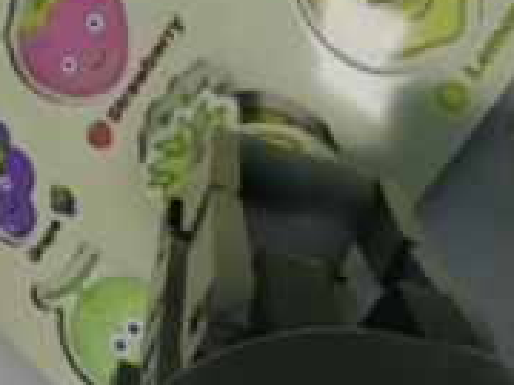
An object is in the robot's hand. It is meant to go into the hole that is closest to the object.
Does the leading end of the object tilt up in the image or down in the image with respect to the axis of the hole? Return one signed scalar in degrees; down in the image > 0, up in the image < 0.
-1
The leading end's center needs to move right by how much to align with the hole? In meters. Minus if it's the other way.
-0.0055
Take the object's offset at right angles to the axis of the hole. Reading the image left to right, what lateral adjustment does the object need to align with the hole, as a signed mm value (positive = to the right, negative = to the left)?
-5.5 mm
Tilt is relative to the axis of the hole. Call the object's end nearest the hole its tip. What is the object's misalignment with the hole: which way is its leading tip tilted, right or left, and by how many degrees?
Left, 3 degrees
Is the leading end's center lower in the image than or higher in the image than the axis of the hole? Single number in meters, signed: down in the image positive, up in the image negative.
0.0071
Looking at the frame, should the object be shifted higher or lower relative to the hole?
Higher
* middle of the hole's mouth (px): (237,164)
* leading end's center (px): (249,194)
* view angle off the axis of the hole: 24°
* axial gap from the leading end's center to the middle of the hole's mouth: 0.0054 m
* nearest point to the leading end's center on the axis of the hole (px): (230,168)
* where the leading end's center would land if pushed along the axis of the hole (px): (255,190)
